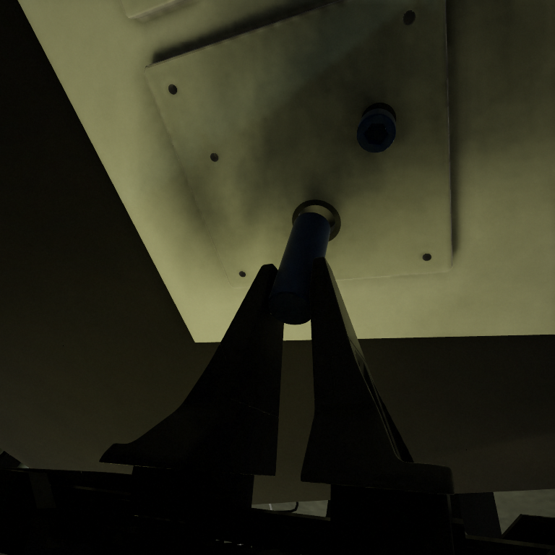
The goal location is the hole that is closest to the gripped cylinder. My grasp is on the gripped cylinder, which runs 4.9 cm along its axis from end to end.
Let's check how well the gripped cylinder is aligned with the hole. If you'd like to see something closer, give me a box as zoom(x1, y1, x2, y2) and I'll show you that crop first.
zoom(240, 170, 400, 330)
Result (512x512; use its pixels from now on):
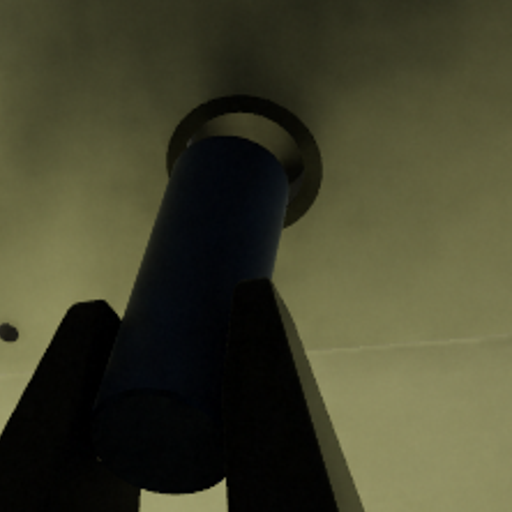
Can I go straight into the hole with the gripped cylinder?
Not yet. Tilt the gripped cylinder's tail end 2.9 degrees to the left and 5.5 degrees toward the viewer, pivoting on its leading end. Shift the gripped cylinder 1 mm to the right and 2 mm away from the viewer. Then push it straight in.
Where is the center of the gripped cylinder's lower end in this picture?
(229, 184)
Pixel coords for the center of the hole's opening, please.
(243, 168)
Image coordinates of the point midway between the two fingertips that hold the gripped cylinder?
(172, 311)
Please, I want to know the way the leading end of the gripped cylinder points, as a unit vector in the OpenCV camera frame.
[0.22, -0.66, 0.72]
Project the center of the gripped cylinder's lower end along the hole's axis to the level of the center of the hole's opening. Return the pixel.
(240, 156)
